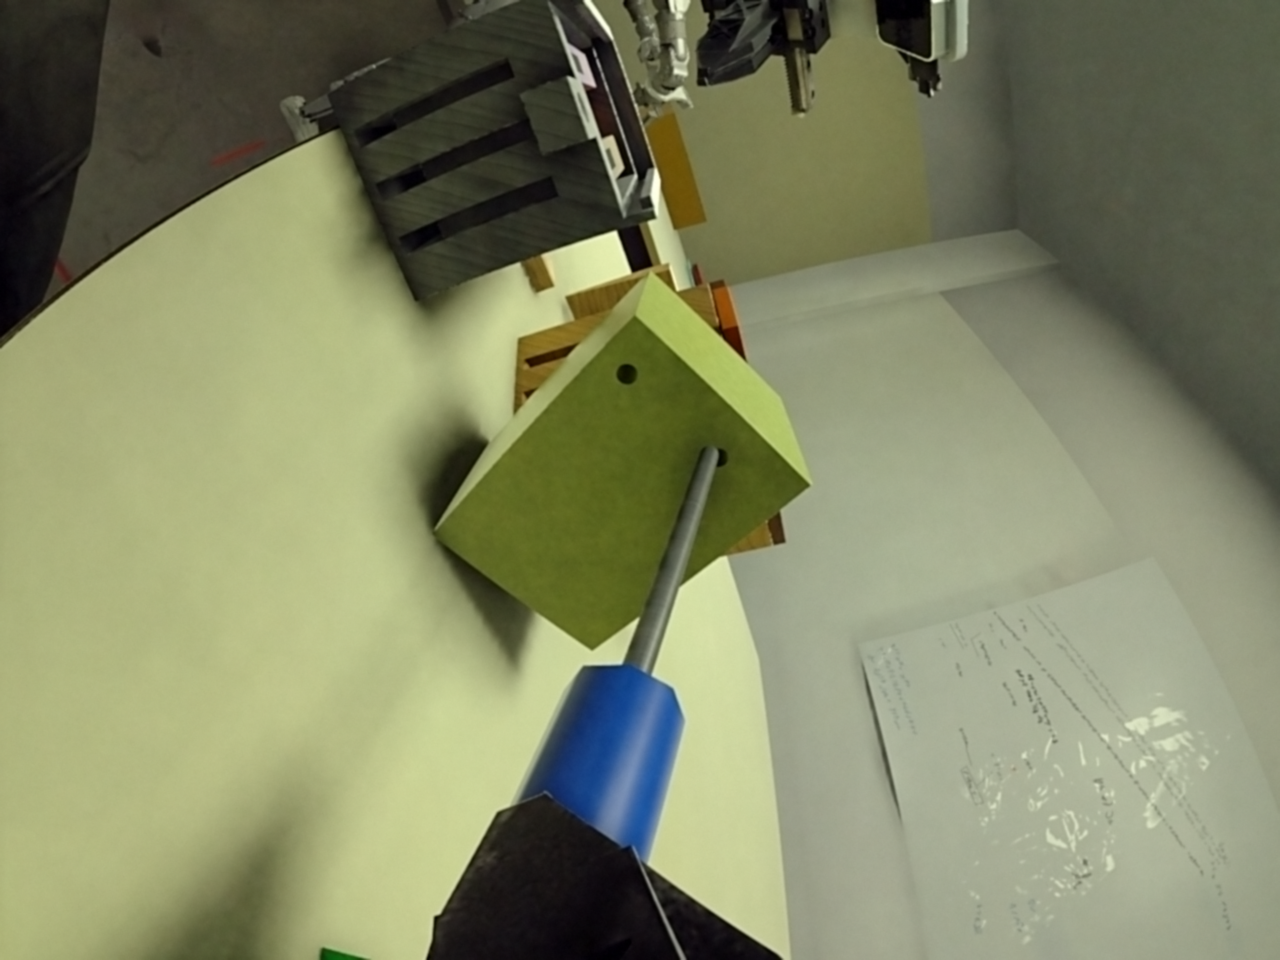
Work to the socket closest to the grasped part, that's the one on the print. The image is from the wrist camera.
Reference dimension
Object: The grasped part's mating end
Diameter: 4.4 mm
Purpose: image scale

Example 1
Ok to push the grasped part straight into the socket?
No. Tilt the grasped part's back end 9 degrees right and 3 degrees away from the camera, pivoting on its leading end. Move the grasped part 1.8 mm right and 3.3 mm away from the camera. Then push it straight in.
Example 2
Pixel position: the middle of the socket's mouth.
(718, 457)
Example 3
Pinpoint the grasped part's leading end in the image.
(710, 451)
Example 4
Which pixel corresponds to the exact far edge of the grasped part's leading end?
(710, 459)
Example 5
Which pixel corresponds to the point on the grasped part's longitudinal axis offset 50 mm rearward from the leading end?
(668, 578)
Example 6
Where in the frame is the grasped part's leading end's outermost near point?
(709, 443)
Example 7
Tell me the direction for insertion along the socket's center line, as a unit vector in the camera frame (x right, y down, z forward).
[0.07, -0.49, 0.87]
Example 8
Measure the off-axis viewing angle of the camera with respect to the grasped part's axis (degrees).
26 degrees
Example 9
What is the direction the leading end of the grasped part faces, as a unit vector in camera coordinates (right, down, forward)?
[0.24, -0.46, 0.86]
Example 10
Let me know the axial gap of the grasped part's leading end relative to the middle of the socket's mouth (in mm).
2.7 mm
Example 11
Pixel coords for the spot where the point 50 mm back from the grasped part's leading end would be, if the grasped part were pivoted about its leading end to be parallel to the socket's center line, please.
(719, 588)
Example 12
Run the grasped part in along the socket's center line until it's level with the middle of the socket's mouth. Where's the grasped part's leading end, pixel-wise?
(709, 446)
